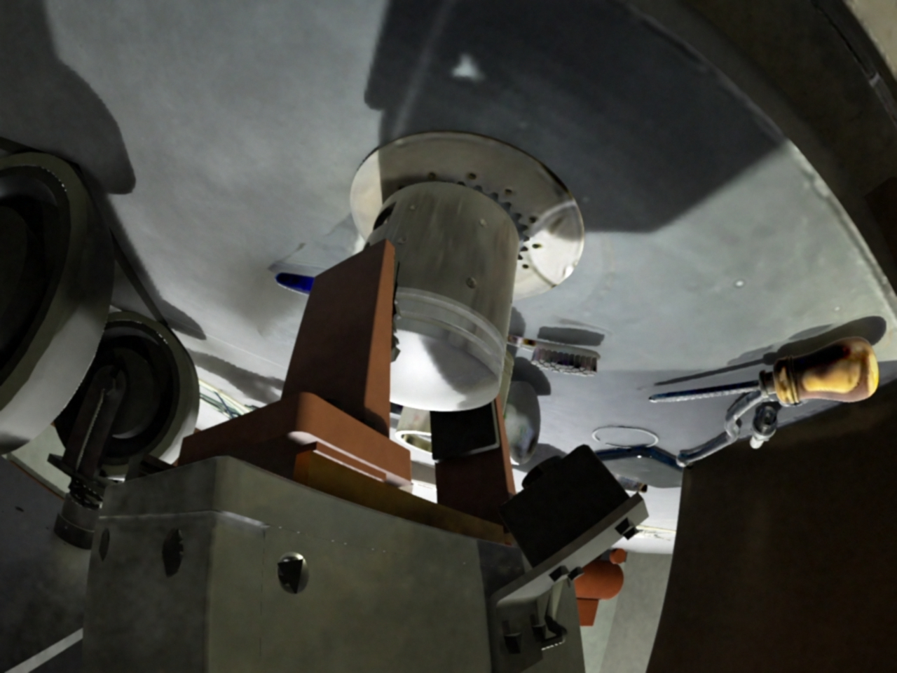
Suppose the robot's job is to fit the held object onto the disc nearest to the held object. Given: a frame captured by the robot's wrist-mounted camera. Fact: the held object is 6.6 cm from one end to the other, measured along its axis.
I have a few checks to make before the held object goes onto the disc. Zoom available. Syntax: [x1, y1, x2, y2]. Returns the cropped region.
[180, 0, 650, 470]
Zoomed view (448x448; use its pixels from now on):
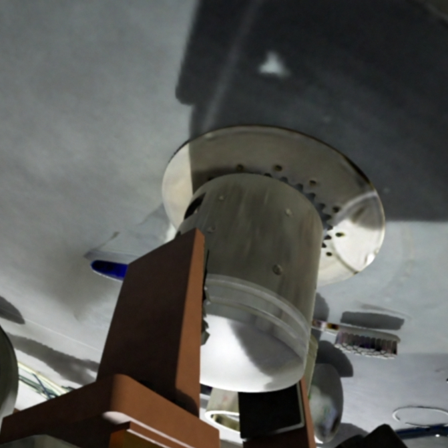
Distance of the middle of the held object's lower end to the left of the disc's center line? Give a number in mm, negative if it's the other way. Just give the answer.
+5.2
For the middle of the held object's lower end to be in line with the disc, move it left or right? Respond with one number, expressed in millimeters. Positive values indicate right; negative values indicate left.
+5.2
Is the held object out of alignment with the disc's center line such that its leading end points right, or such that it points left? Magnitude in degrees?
Left, 2°
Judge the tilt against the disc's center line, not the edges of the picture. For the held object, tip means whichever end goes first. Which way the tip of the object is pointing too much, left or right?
It points too much to the left.
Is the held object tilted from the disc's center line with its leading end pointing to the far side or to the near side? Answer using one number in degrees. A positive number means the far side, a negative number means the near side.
+3
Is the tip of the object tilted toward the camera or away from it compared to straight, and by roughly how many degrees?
Away from the camera, 3°
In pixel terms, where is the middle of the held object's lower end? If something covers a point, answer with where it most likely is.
(254, 227)
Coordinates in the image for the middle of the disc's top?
(268, 222)
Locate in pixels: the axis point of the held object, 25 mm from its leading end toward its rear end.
(241, 274)
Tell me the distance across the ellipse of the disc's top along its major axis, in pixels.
228 px
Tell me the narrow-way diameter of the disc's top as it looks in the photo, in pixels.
153 px
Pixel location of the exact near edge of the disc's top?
(300, 133)
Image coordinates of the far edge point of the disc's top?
(248, 279)
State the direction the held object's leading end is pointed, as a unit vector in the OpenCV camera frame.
[0.19, -0.85, 0.49]
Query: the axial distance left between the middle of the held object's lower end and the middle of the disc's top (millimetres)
6.2 mm
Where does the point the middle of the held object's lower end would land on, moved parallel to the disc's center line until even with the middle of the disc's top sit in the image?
(257, 217)
